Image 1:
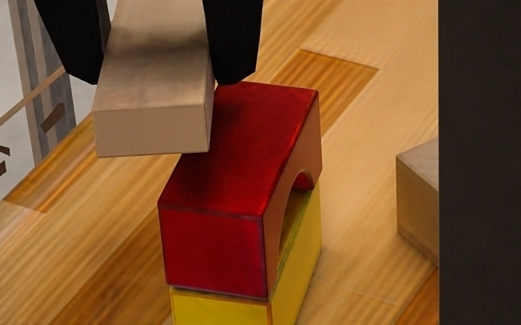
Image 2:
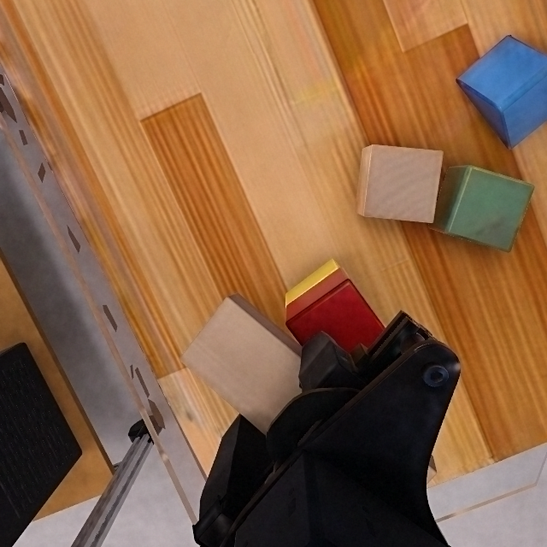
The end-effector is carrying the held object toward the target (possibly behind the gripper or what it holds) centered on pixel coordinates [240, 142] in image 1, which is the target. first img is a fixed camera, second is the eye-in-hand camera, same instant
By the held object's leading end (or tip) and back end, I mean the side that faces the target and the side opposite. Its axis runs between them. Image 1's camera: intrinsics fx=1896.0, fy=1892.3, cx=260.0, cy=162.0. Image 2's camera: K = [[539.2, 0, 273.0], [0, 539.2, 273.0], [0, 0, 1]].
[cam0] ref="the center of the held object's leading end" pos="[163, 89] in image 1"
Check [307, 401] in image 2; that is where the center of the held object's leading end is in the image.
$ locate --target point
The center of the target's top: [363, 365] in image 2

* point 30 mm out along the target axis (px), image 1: [232, 52]
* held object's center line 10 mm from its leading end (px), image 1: [160, 55]
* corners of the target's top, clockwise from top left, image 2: [283, 324], [349, 278], [441, 405], [376, 447]
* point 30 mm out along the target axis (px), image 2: [375, 396]
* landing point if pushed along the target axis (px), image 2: [306, 389]
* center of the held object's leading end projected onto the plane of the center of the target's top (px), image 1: [166, 123]

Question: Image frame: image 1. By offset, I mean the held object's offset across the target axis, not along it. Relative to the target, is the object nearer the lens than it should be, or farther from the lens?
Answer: Farther

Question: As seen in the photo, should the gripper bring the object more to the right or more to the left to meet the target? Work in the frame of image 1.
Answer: It should bring it more to the right.

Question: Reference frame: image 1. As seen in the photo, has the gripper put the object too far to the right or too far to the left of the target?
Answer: It has put it too far to the left.

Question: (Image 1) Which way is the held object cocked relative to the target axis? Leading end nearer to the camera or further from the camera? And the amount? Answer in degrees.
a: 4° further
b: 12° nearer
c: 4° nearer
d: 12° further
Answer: b

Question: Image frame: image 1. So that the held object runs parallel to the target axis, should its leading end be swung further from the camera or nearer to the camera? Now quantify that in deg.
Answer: 12° further

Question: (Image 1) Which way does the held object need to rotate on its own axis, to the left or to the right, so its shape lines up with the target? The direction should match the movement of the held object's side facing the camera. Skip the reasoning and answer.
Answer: left
